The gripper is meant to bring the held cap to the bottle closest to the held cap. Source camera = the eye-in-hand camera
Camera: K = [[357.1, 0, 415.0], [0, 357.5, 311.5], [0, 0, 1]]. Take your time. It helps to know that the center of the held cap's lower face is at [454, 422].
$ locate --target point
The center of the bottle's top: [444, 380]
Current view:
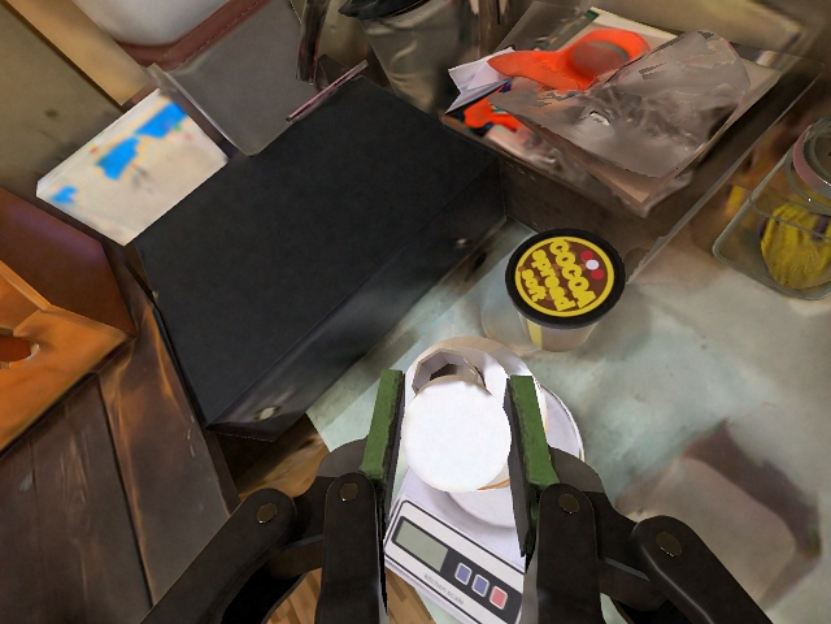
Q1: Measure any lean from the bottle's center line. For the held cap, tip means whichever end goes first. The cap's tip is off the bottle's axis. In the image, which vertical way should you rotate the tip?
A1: Down
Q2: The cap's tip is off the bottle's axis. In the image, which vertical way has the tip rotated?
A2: Up
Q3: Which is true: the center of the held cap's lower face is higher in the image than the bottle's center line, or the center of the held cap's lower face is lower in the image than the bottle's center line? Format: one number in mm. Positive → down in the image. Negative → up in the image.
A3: +17
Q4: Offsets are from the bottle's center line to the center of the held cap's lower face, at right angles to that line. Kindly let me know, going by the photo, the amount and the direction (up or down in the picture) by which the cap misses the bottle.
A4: Down, 17 mm
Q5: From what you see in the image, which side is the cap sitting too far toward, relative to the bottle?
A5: The right
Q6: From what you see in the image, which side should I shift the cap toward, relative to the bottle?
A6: The left
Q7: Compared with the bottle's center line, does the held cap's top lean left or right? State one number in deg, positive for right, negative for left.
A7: +10.6
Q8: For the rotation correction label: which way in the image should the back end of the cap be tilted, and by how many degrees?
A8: Left, 10.6°
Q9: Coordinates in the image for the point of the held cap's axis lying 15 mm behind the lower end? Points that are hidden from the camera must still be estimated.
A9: [454, 433]
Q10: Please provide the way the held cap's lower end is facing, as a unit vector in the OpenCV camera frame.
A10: [0.09, 0.08, 0.99]
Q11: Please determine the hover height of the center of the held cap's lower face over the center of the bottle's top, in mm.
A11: 8
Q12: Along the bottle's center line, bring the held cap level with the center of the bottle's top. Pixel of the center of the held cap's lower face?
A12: [458, 425]
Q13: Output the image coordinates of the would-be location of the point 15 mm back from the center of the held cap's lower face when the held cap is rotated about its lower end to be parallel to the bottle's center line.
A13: [444, 415]
